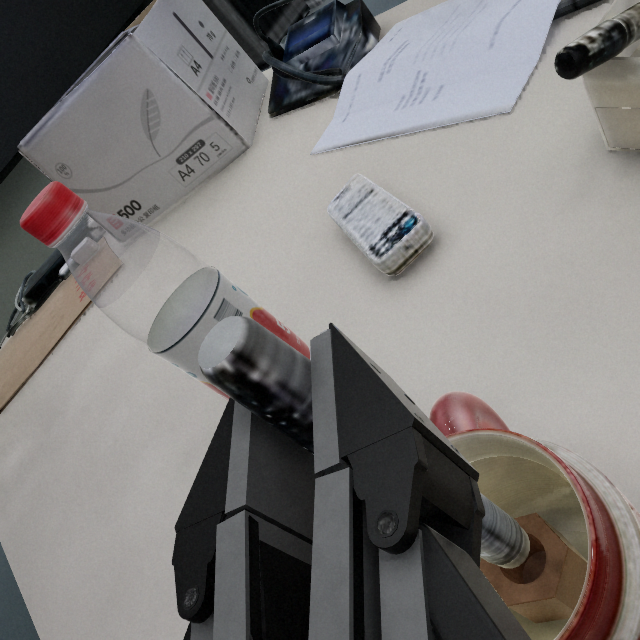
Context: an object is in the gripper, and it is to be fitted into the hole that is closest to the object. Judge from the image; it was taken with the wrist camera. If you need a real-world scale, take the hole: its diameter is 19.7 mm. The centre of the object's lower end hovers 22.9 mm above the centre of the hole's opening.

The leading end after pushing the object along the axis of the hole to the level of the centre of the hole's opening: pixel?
(537, 566)
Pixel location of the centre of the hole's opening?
(521, 557)
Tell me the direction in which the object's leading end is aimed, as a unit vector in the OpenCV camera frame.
[0.62, 0.53, 0.57]
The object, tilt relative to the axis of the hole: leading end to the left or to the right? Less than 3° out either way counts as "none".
none
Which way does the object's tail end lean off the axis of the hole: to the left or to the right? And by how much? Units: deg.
right, 1°
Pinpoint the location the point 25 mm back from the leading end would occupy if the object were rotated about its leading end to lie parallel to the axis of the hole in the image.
(477, 522)
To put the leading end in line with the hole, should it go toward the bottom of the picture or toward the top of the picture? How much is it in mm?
up, 4.8 mm
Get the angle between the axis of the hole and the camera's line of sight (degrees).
29°
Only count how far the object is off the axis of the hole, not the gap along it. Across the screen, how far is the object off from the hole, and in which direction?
5.4 mm to the right
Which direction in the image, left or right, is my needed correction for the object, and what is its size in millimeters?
Left, 5.4 mm
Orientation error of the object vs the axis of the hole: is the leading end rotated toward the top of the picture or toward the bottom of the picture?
up
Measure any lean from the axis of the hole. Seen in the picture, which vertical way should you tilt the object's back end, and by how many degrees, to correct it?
Up, 2°
